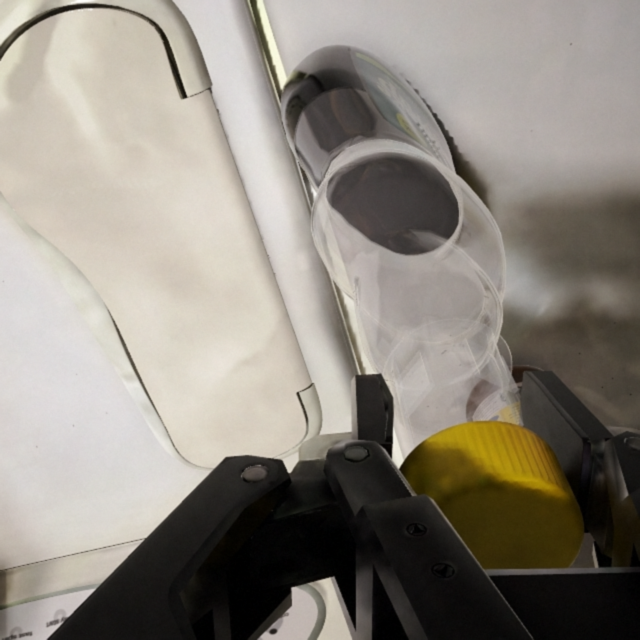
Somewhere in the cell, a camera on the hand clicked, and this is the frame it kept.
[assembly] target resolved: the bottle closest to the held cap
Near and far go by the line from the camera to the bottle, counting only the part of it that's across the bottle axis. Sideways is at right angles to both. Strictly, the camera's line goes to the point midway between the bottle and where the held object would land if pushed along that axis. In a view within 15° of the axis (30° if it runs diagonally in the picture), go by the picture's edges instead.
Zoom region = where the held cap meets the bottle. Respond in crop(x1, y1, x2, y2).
crop(290, 300, 570, 580)
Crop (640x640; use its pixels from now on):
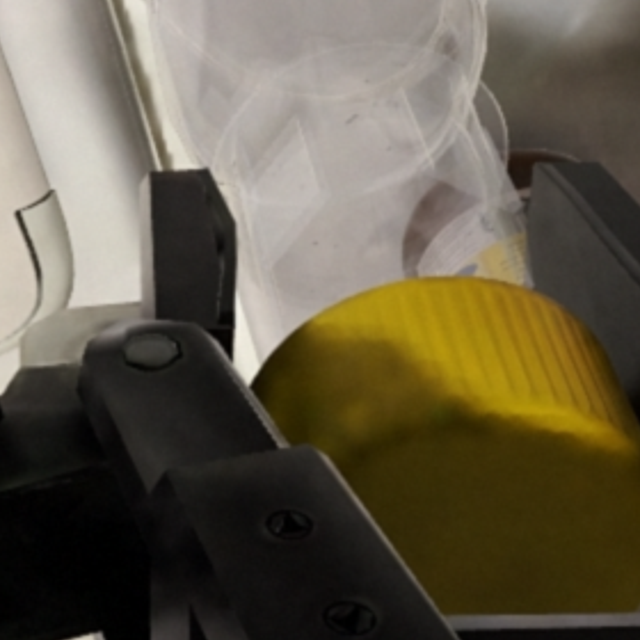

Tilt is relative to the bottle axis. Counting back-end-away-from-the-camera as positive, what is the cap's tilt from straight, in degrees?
-4 degrees

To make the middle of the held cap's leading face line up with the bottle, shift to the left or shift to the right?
right

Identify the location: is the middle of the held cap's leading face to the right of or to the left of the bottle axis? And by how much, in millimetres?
left, 1.8 mm
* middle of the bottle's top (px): [396, 277]
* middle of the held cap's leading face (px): [425, 423]
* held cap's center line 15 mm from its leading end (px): [464, 549]
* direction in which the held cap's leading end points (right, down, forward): [-0.01, -0.48, 0.87]
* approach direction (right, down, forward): [-0.05, -0.54, 0.84]
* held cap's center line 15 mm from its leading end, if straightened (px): [469, 557]
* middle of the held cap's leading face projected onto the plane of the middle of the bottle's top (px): [379, 281]
